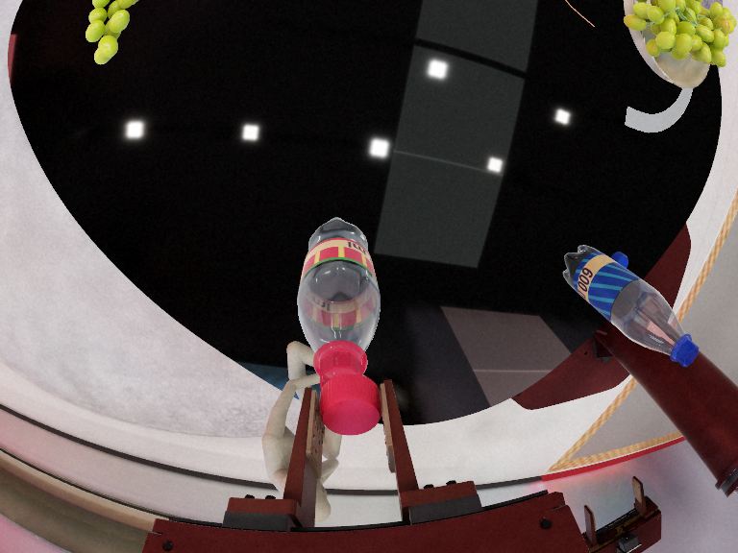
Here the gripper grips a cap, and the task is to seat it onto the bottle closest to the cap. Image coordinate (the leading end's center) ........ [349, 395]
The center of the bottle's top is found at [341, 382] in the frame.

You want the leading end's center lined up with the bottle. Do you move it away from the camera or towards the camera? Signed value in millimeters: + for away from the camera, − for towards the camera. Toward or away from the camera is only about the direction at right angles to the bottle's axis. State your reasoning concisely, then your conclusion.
Leading end at [349, 395], bottle at [341, 382]
Gap along the axis ≈ 14.0 mm
Pushed straight on, it lands at [348, 377]
Its miss has a component of 4.5 px towards the camera
Scale that way ≈ 1.33 px/mm
Offset = 4.5 / 1.33 = 3.4 mm
Answer: 3.4
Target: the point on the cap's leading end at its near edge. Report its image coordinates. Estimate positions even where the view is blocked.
[349, 373]
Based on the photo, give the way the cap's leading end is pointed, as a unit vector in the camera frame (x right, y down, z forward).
[-0.08, -0.45, 0.89]
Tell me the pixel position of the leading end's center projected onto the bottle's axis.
[341, 400]
